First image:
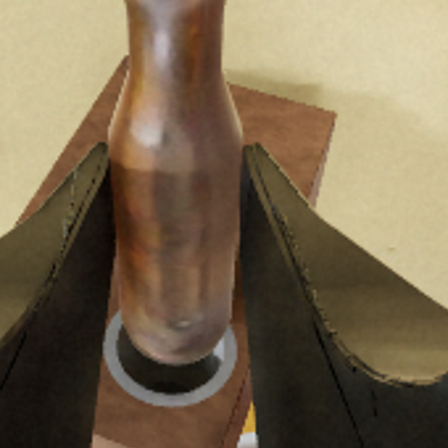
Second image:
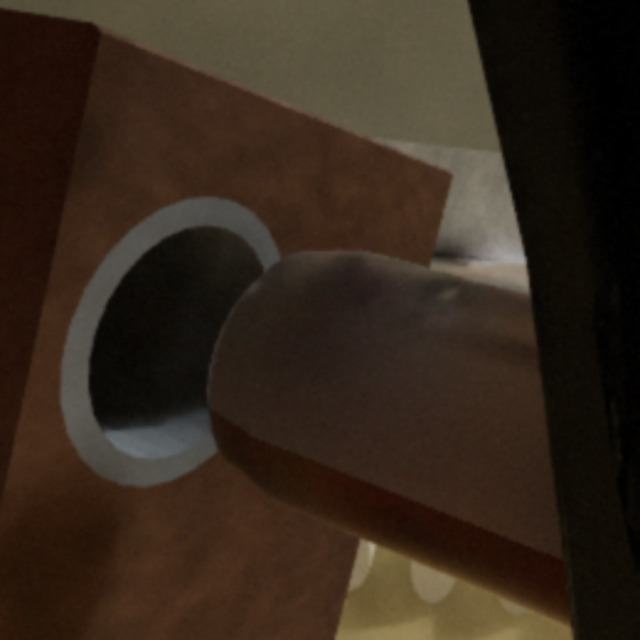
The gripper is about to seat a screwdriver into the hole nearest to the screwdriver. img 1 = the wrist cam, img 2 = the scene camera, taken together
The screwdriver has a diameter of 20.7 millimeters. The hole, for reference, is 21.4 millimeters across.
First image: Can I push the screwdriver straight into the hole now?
Not yet. Tilt the screwdriver's rear end 3° to the right, pivoting on its leading end. Move the screwdriver 0.7 mm to the left and 2.1 mm away from the viewer. Then slide it straight in.
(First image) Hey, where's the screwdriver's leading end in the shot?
(175, 327)
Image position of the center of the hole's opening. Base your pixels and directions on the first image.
(170, 345)
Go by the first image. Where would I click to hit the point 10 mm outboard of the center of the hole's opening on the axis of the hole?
(172, 316)
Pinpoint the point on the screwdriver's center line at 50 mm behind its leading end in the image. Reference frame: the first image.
(175, 138)
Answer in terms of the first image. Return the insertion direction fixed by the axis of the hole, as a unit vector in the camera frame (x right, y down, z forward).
[-0.05, 0.74, 0.67]
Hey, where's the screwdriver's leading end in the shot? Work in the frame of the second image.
(269, 355)
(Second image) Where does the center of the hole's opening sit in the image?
(189, 343)
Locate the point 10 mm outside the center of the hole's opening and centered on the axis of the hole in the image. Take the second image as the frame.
(277, 377)
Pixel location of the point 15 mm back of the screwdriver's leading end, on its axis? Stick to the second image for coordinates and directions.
(431, 411)
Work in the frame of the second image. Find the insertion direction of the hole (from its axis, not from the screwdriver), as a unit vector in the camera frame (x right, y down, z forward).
[-0.86, -0.26, 0.45]
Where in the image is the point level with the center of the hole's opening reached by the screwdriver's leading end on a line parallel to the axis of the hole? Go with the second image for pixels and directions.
(184, 323)
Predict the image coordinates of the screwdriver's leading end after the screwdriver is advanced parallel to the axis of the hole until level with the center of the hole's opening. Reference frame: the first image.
(173, 355)
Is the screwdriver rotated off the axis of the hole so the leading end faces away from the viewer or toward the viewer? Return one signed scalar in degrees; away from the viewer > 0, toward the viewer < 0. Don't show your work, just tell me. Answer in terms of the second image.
-3
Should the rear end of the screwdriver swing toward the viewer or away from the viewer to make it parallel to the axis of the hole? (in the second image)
Toward
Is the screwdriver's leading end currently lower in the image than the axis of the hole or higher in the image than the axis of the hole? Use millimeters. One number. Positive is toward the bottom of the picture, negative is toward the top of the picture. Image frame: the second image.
-1.4
